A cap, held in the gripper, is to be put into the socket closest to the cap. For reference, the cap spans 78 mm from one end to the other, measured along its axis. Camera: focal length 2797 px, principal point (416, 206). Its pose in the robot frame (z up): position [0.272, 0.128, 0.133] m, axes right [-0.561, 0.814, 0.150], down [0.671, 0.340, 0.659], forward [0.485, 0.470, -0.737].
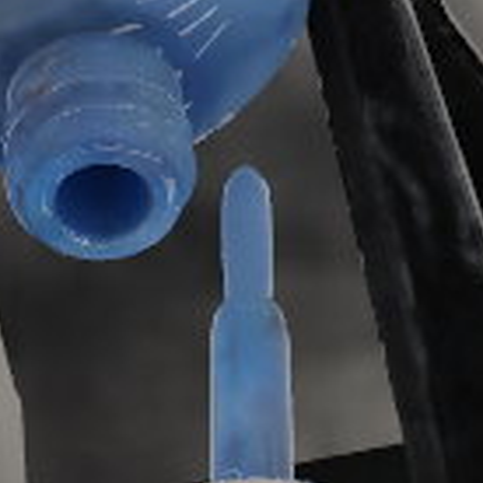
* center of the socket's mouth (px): (103, 202)
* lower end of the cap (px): (245, 174)
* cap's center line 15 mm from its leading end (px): (249, 336)
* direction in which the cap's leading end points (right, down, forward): [-0.06, -0.67, 0.74]
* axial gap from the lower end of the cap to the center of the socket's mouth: 1.9 mm
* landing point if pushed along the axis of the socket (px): (242, 155)
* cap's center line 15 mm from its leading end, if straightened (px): (271, 334)
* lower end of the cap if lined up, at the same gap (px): (105, 220)
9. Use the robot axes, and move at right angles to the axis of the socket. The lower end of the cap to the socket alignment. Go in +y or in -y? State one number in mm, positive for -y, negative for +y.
+6.1
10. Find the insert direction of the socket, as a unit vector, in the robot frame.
[0.00, 0.00, -1.00]
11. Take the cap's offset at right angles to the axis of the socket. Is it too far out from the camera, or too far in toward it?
Too far in toward the camera, 2.4 mm.
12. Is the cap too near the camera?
Yes
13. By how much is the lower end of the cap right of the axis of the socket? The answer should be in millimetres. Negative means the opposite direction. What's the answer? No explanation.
+9.5
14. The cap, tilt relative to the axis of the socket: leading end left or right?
right
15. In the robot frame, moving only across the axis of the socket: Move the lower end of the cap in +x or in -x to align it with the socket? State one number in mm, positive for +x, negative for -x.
+7.6
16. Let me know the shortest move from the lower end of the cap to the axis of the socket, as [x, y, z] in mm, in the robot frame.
[7.6, -6.1, 0.0]
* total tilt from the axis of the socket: 5°
